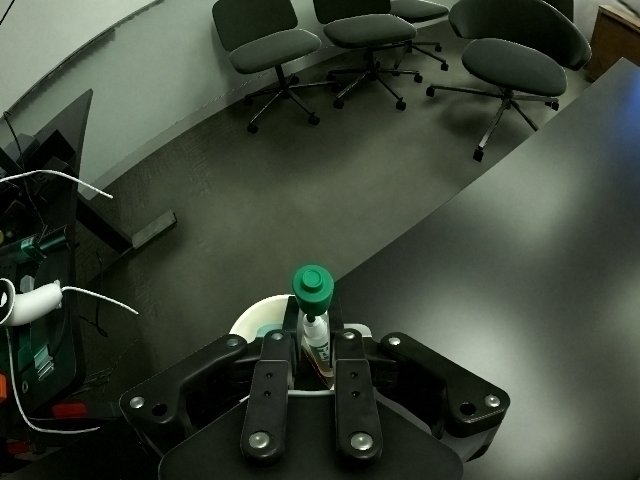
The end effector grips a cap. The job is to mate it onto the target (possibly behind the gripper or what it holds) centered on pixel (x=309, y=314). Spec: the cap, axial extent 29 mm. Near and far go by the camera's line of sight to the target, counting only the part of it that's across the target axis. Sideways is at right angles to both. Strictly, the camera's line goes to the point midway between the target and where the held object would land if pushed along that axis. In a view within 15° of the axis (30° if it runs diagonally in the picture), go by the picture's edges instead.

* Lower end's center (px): x=313, y=301
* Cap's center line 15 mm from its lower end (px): x=312, y=289
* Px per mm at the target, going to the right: 1.7
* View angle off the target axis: 22.5°
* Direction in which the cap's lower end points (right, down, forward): [0.01, 0.56, 0.83]
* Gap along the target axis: 27 mm
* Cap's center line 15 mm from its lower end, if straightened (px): x=307, y=290
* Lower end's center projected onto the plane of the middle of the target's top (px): x=322, y=318

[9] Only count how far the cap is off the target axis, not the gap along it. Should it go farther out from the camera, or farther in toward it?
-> Farther out from the camera, 7 mm.

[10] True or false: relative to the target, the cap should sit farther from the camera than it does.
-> True

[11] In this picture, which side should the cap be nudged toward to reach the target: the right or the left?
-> It should be nudged toward the left.

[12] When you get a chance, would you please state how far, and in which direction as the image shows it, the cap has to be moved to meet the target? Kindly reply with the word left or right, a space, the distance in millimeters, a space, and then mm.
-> left 6 mm
